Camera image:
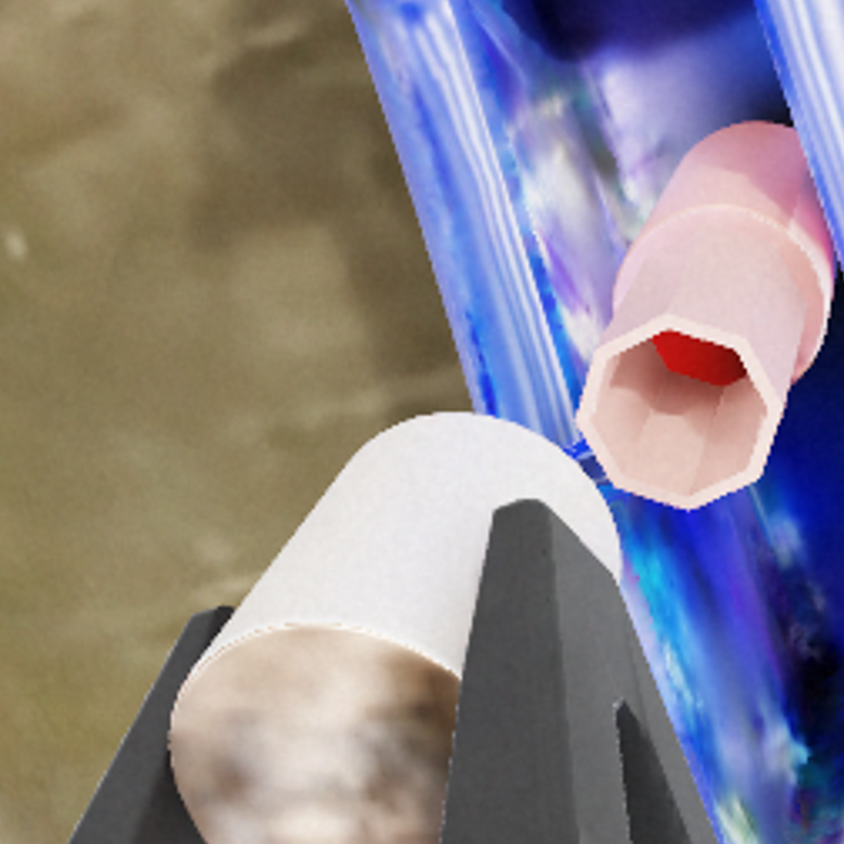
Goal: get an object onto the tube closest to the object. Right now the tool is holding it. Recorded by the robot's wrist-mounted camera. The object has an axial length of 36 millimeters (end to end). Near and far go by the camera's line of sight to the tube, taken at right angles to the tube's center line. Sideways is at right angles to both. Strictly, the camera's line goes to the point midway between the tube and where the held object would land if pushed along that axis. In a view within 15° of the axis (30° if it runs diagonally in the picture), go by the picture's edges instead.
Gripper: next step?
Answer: Move the object 11.6 mm to the right and 6.3 mm nearer to the camera. Then push it straight on.

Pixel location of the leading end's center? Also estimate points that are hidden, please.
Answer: x=473, y=550

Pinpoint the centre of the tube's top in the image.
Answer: x=677, y=414

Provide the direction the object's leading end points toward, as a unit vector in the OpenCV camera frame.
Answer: [0.24, -0.48, 0.84]

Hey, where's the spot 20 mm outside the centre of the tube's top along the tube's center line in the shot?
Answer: x=645, y=496

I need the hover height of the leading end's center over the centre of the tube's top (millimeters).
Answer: 31.1 mm

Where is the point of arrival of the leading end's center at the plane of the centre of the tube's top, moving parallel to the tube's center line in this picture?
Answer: x=548, y=417
